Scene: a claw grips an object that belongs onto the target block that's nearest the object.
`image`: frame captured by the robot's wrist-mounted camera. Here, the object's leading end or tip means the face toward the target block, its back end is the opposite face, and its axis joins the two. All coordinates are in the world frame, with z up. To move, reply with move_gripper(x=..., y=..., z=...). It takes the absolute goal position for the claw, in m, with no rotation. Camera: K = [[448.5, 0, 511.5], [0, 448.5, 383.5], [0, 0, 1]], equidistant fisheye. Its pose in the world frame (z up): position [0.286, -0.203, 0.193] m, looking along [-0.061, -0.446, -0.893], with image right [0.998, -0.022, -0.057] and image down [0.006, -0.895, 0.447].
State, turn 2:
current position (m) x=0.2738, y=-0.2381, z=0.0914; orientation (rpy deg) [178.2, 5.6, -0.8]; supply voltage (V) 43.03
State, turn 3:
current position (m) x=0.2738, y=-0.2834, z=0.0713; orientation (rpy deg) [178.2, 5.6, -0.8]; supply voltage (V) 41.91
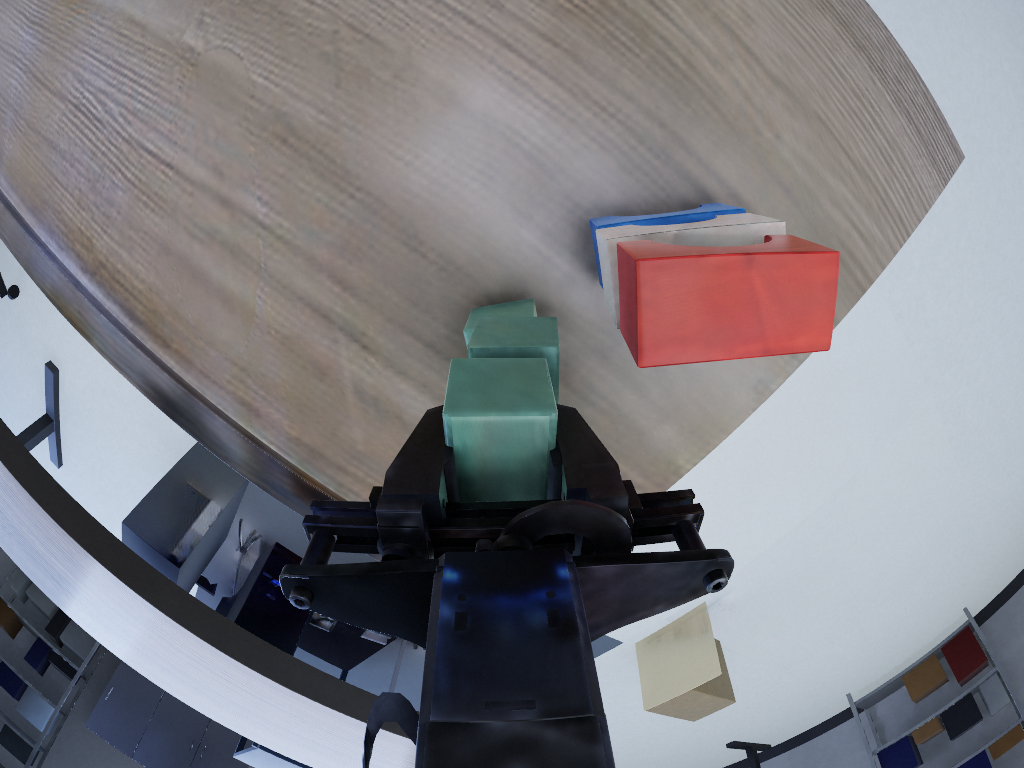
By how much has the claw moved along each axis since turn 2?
x=0.0000, y=-0.0453, z=-0.0201

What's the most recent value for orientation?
[178.2, 5.6, -0.8]

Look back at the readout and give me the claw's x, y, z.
x=0.2738, y=-0.2834, z=0.0713

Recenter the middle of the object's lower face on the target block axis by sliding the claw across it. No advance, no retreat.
move_gripper(x=0.2783, y=-0.2836, z=0.0713)
